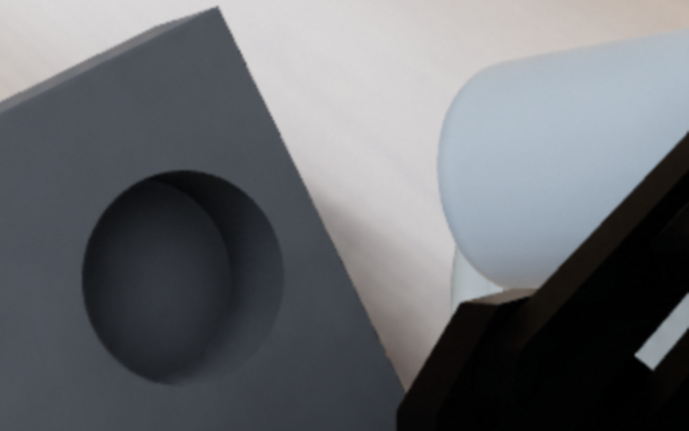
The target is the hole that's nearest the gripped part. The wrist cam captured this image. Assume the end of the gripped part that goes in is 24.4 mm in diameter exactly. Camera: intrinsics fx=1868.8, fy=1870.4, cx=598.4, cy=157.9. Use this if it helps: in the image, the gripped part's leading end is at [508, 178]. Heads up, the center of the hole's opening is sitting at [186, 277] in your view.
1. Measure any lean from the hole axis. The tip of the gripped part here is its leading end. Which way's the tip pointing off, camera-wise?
Toward the camera.

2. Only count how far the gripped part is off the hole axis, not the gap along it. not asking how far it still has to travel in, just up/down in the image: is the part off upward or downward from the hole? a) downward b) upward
b

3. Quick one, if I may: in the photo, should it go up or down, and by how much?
Down, 8.8 mm

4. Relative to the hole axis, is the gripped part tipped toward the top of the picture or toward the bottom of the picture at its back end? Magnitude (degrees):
2 deg up

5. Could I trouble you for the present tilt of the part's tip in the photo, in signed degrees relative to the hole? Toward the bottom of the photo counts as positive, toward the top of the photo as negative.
+2°

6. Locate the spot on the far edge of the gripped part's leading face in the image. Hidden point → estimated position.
[577, 176]

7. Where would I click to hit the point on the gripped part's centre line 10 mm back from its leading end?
[584, 168]

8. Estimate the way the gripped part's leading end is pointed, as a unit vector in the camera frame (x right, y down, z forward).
[-0.80, 0.11, 0.59]

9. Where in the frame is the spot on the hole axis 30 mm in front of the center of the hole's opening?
[282, 273]

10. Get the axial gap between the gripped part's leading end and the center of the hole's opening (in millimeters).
83.7

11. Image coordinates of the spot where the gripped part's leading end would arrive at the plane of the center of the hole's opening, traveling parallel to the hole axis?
[181, 215]
